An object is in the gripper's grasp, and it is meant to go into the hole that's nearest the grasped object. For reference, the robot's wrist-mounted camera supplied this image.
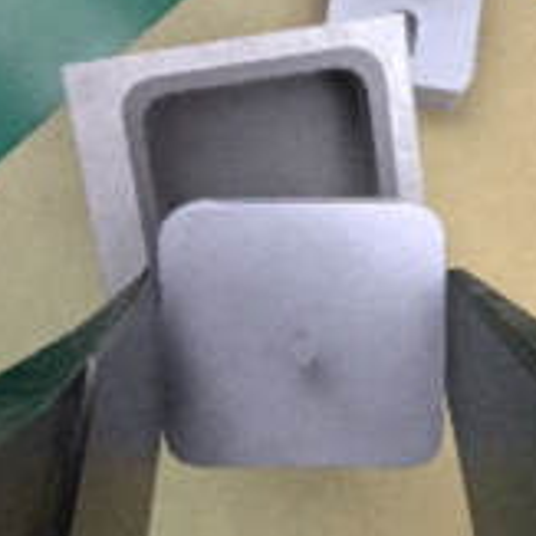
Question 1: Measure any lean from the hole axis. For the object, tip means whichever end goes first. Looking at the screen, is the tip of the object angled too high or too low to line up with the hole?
Too low
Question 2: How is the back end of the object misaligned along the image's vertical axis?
Tilted up
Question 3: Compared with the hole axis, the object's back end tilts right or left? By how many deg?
left, 2°
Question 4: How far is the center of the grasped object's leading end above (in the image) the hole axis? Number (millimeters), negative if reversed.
-25.2
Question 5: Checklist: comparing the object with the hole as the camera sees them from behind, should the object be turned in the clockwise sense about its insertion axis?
No
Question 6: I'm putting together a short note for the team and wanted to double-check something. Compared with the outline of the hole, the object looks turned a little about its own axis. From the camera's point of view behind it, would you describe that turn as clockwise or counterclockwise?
Clockwise
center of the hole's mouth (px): [266, 186]
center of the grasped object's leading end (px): [297, 314]
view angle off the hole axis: 8°
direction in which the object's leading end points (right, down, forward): [0.04, -0.08, 1.00]
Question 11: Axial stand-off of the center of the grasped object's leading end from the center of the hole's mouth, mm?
Unclear when looking along the axis: about 9 to 28 mm. A side view would help.
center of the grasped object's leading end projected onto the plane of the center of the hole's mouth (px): [290, 284]
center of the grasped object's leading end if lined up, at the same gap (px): [269, 202]
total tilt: 6°
